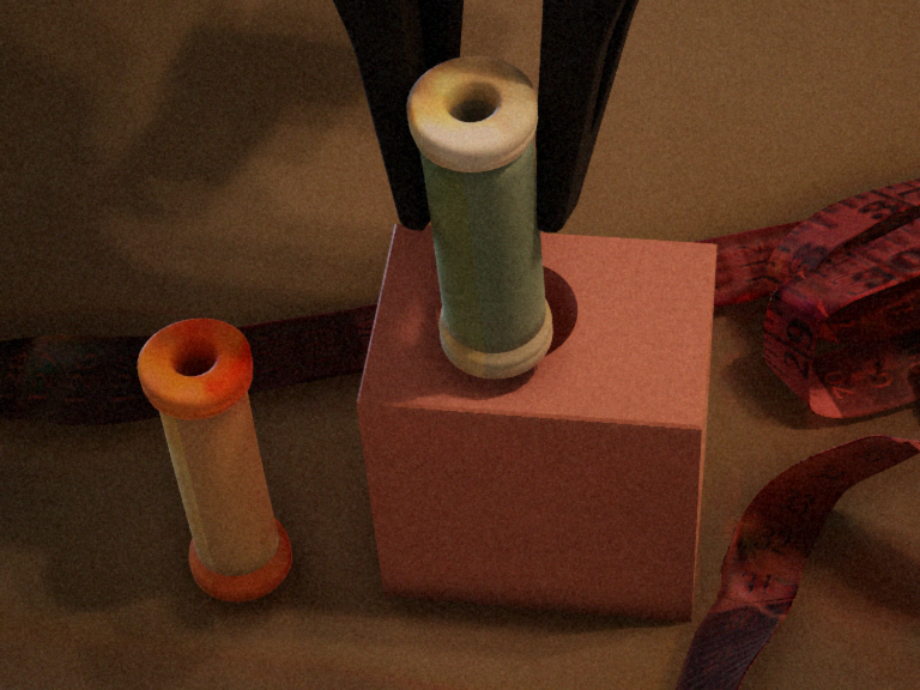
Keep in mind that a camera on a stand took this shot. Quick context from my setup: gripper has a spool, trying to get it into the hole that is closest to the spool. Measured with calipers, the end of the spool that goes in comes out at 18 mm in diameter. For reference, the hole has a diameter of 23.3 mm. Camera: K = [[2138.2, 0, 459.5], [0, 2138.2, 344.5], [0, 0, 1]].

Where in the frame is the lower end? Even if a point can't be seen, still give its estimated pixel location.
[496, 336]
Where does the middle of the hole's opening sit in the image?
[507, 311]
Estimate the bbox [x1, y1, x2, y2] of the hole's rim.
[436, 258, 577, 365]
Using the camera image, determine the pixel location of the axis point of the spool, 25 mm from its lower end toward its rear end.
[486, 240]
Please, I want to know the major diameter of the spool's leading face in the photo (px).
112
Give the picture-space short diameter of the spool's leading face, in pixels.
90
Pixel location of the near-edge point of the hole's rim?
[510, 365]
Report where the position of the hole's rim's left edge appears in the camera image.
[436, 315]
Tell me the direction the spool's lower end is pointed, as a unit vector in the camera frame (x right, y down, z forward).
[0.07, 0.58, 0.81]
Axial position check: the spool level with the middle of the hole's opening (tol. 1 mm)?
no
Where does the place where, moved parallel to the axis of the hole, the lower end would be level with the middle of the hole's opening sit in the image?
[497, 352]
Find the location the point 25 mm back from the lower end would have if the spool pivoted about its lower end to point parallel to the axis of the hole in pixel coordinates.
[490, 229]
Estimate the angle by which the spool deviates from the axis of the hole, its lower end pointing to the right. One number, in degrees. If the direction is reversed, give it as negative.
1.4
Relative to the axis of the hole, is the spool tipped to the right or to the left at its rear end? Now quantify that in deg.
1.4° left
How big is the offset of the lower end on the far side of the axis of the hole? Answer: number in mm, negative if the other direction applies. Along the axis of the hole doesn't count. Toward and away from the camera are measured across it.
-8.8
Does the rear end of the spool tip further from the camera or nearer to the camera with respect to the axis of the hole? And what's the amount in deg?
4.8° nearer
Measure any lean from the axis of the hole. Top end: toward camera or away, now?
toward
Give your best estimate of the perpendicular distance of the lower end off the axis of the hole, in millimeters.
9.0
